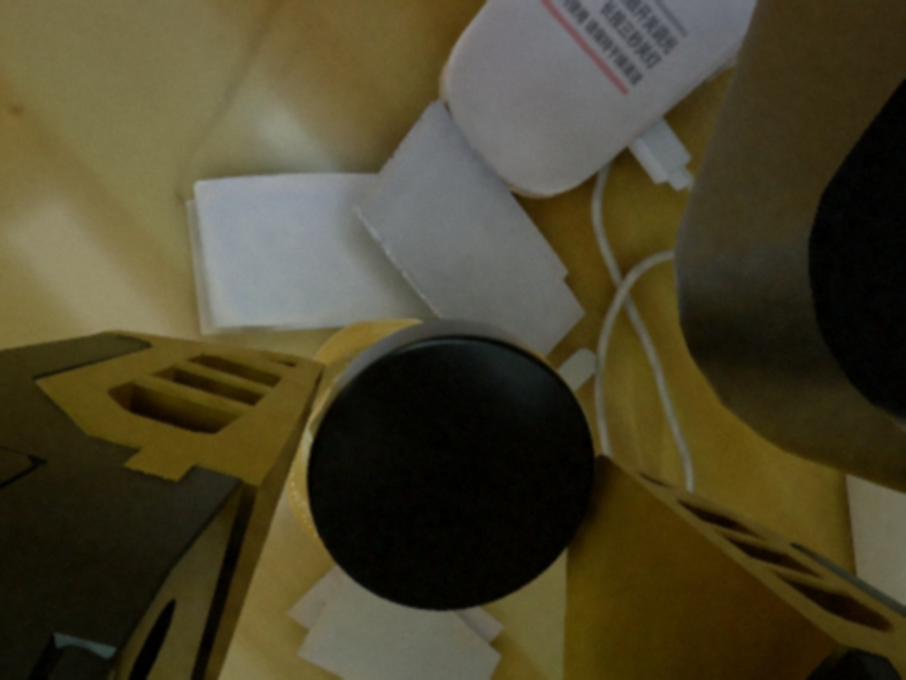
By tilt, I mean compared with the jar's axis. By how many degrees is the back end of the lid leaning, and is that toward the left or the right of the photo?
2°, toward the left.

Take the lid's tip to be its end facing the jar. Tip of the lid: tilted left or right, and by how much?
Right by 2°

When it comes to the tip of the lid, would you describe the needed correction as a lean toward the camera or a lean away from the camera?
Away

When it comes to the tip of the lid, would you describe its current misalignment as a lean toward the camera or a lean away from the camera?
Toward

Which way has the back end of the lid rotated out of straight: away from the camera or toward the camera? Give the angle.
Away from the camera, 2°

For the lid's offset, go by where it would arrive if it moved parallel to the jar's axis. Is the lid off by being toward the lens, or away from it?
Toward the lens, 5.6 mm.

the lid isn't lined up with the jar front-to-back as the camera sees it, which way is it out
forward, toward the camera

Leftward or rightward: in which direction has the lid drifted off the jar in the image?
Rightward

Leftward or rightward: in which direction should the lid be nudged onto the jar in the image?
Leftward
